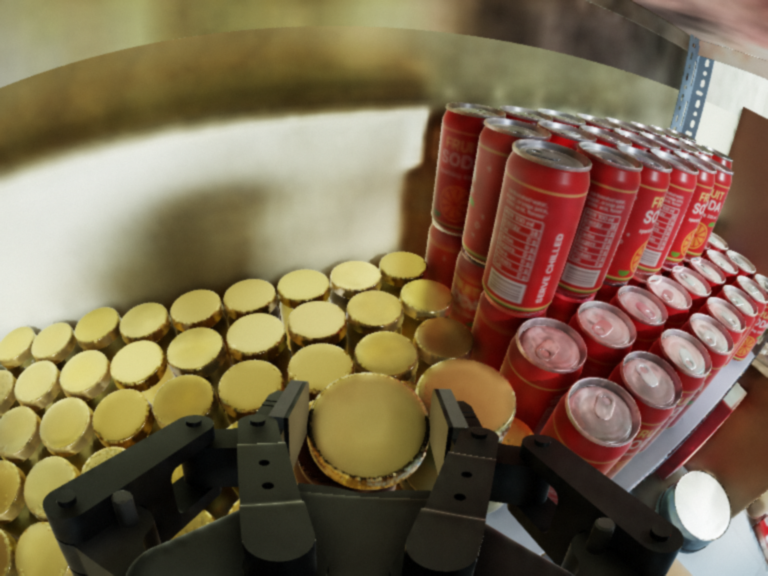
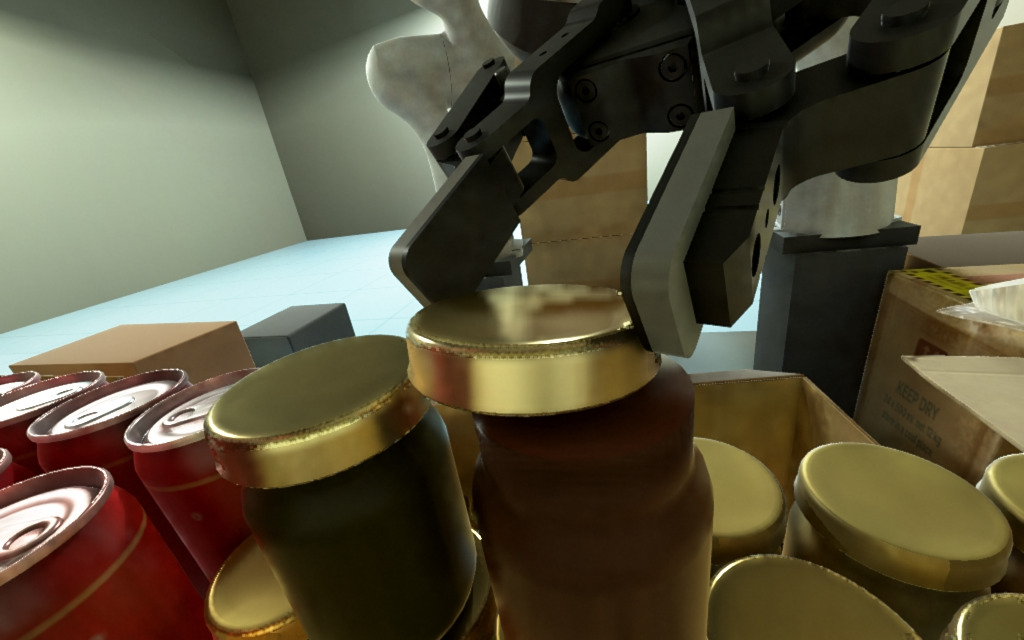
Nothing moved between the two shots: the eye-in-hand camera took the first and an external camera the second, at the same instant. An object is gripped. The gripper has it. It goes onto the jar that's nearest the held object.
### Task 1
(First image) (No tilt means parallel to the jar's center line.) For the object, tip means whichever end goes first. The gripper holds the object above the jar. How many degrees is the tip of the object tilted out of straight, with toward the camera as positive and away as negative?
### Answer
-7°
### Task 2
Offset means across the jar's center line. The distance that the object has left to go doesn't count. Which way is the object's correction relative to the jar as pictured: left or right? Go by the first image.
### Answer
Left
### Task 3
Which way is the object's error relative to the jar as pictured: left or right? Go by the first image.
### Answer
Right
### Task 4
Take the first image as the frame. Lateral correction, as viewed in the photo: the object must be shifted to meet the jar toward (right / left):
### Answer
Left
